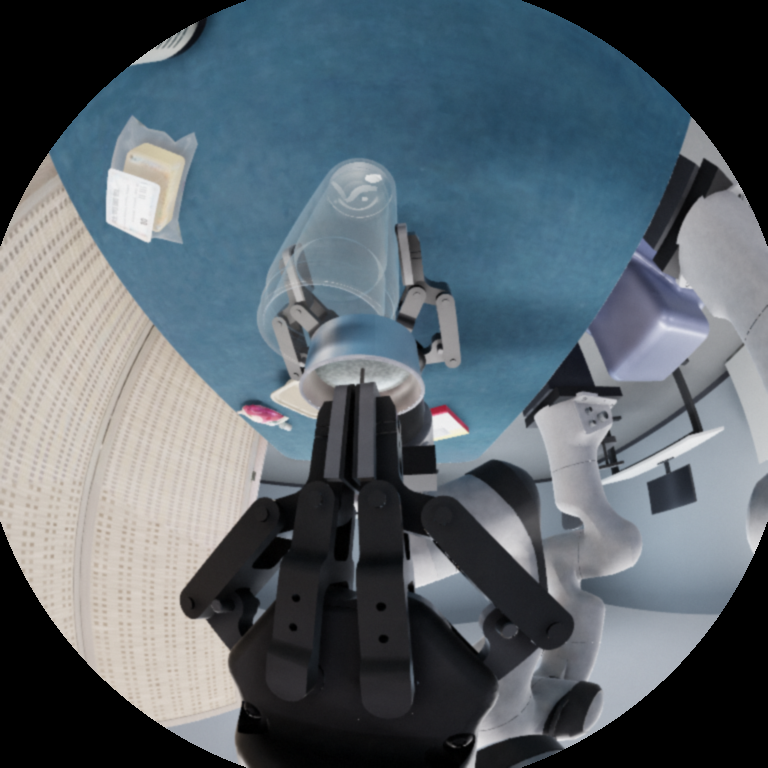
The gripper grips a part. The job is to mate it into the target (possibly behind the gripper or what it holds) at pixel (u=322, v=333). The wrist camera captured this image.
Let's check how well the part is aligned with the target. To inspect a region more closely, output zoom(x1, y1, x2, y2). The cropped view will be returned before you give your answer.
zoom(200, 200, 540, 540)
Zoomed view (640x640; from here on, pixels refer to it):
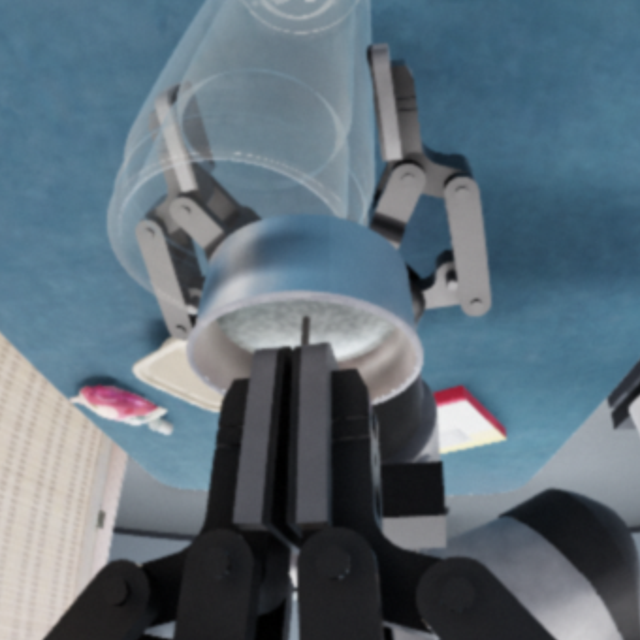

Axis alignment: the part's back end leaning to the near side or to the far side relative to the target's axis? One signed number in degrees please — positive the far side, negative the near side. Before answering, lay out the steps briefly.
Leading end at (307, 285)
10 mm back along its center line: (306, 320)
If it were straight, that would be at (304, 320)
The difference has a component of 0.3 px to the near side
At about 2.47 px/mm, that's 0.3 / 2.47 = 0.1 mm
Its back end leans asin(0.1 / 10) = 1° that way, so its leading end points to the far side
=> -1

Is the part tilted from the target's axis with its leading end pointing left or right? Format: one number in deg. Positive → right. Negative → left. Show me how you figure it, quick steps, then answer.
Leading end at (307, 285)
10 mm back along its center line: (306, 320)
If it were straight, that would be at (304, 320)
The difference has a component of 1.3 px right
At about 4.43 px/mm, that's 1.3 / 4.43 = 0.3 mm
Its back end leans asin(0.3 / 10) = 2° that way, so its leading end points left
=> -2

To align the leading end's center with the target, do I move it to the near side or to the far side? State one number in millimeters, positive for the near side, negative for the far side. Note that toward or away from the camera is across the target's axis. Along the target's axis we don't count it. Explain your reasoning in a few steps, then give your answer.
Leading end at (307, 285), target at (231, 250)
Gap along the axis ≈ 4.9 mm
Pushed straight in, it lands at (308, 269)
Its miss has a component of 8.5 px to the far side
Scale that way ≈ 2.67 px/mm
Offset = 8.5 / 2.67 = 3.2 mm
=> 3.2
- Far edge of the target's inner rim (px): (229, 313)
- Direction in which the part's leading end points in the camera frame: [-0.01, -0.86, 0.52]
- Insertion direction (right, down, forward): [0.02, -0.86, 0.51]
